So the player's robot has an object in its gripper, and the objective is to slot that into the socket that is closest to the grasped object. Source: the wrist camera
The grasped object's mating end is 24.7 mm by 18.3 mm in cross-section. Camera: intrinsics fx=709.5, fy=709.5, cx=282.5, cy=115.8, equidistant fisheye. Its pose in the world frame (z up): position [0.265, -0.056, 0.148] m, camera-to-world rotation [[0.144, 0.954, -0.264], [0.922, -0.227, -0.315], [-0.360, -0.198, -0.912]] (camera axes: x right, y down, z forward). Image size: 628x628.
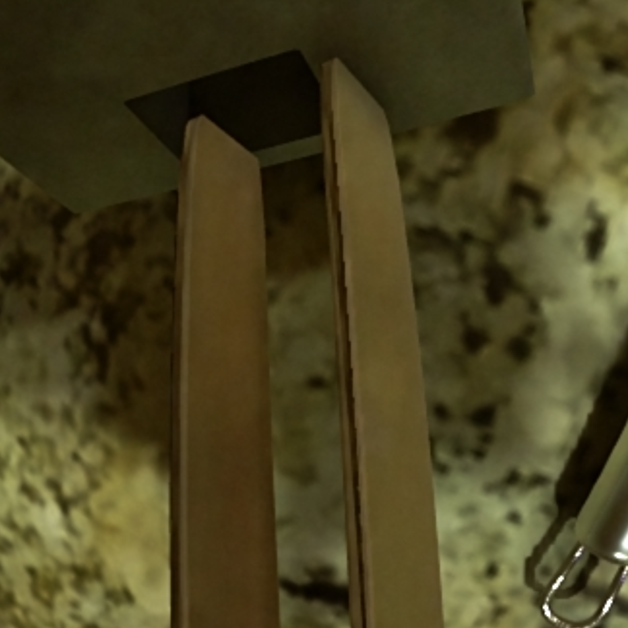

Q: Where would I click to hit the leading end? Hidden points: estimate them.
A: [286, 115]
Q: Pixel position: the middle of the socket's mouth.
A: [236, 115]
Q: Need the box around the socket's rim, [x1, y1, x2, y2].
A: [122, 48, 344, 168]
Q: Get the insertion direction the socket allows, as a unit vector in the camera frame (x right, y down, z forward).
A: [-0.06, -0.81, 0.58]
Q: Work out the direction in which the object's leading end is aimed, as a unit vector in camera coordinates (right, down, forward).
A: [-0.03, -0.80, 0.59]
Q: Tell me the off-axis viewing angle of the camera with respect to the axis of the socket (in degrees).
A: 54°
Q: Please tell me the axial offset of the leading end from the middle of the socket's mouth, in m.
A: 0.0008 m
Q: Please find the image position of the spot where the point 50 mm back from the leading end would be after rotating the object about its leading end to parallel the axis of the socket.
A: [313, 474]
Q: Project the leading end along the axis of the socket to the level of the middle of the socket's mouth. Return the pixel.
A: [286, 111]
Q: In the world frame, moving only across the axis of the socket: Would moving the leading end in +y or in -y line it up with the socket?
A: -y
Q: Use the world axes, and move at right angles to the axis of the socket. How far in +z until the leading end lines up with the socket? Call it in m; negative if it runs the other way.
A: 0.0023
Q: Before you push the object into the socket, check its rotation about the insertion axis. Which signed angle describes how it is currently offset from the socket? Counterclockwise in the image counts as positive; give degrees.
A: +11°
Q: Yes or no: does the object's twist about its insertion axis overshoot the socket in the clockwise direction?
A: No
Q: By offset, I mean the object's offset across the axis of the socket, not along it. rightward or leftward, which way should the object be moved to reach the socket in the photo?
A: leftward
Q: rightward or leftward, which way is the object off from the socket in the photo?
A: rightward
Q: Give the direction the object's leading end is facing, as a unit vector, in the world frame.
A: [-0.93, -0.04, -0.37]
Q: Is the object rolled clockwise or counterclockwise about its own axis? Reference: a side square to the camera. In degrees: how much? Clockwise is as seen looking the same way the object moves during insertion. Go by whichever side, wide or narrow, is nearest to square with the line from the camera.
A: Counterclockwise, 31°
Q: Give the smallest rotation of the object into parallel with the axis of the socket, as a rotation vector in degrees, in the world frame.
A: [0, 1, 1]
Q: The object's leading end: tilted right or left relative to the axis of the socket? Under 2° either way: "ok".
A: ok
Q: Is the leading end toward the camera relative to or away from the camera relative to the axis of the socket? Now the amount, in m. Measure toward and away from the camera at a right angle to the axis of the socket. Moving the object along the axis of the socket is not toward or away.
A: Toward, 0.0004 m
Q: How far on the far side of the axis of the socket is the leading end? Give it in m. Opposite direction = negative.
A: -0.0004
